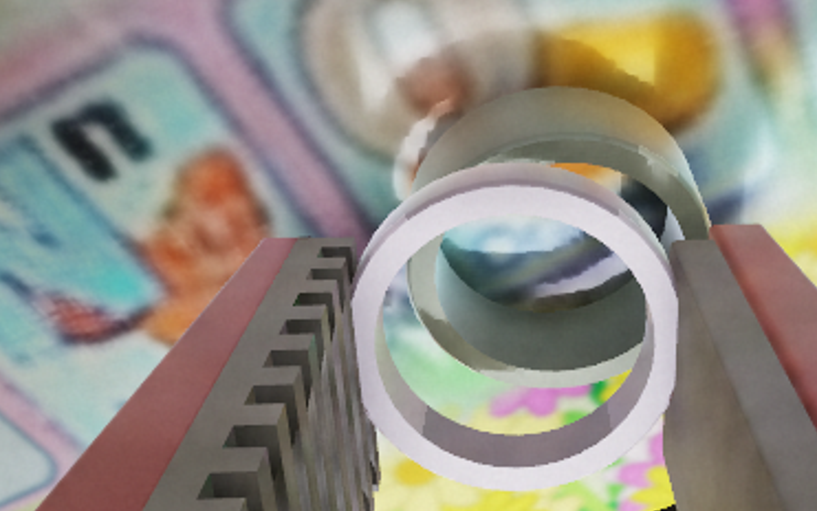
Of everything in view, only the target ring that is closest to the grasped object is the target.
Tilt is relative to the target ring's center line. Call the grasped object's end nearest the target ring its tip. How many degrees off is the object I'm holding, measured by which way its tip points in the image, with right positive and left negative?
1.6°
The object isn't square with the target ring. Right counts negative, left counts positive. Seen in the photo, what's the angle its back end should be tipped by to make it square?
-1.6°
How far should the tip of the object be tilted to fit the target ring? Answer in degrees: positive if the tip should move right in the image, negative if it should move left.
-1.6°
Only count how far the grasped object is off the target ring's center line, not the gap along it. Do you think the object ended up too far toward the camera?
Yes
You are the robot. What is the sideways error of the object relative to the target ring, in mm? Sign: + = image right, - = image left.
-4.0 mm
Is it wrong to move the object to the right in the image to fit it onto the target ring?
No
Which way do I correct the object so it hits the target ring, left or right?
right
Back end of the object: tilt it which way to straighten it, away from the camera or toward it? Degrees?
Away from the camera, 14.0°
